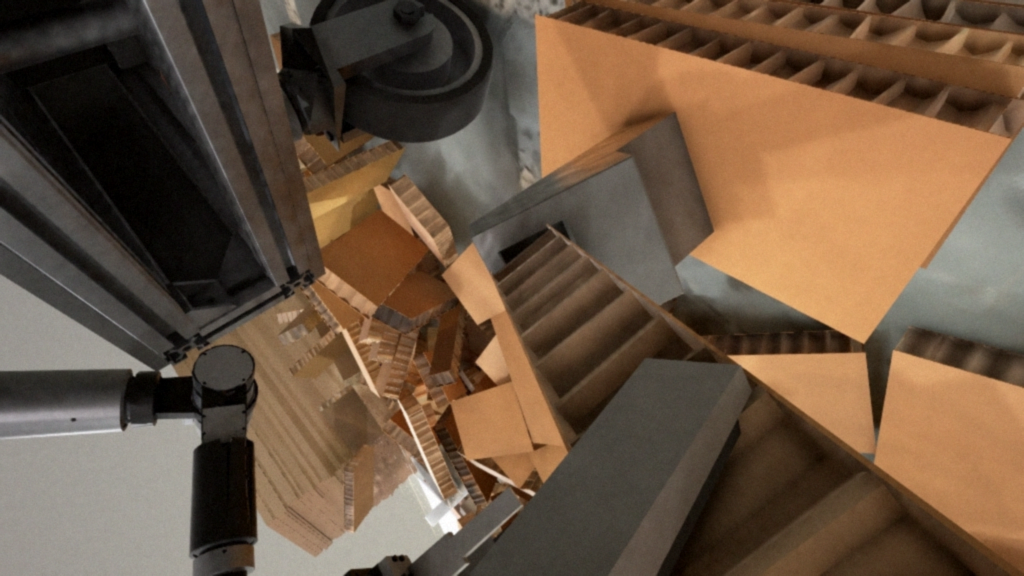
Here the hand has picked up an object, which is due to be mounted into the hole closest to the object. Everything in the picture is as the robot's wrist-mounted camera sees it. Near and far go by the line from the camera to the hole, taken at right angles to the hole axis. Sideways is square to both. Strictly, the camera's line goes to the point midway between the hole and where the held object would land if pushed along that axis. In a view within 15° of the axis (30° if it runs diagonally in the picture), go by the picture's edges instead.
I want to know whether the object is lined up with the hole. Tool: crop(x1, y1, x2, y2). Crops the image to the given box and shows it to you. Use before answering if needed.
crop(370, 140, 670, 440)
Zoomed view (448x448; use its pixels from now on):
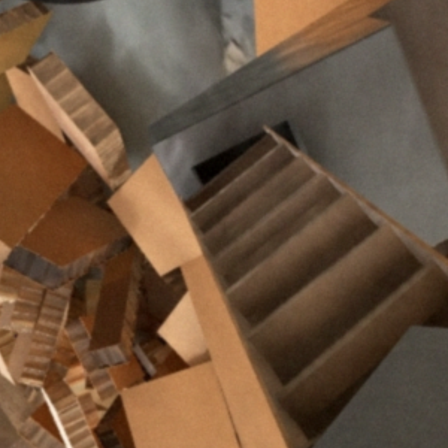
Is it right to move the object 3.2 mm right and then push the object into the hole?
Not yet. Swing the object's tail end 4° left, pivoting on its leading end. Twist it 12° clockwise, as seen from its tail end. Then make that move, and guide it straight in.
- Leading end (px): (254, 201)
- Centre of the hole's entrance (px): (263, 190)
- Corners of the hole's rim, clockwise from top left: (190, 167), (291, 117), (334, 212), (237, 259)
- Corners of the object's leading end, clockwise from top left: (177, 196), (264, 124), (328, 206), (244, 274)
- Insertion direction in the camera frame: [-0.10, -0.33, 0.94]
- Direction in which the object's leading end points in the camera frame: [-0.16, -0.29, 0.94]
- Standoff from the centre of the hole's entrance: 4.8 mm
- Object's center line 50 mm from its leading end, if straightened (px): (299, 291)
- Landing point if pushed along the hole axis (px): (251, 195)
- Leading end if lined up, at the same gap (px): (267, 196)
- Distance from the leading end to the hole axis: 3.2 mm
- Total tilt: 4°
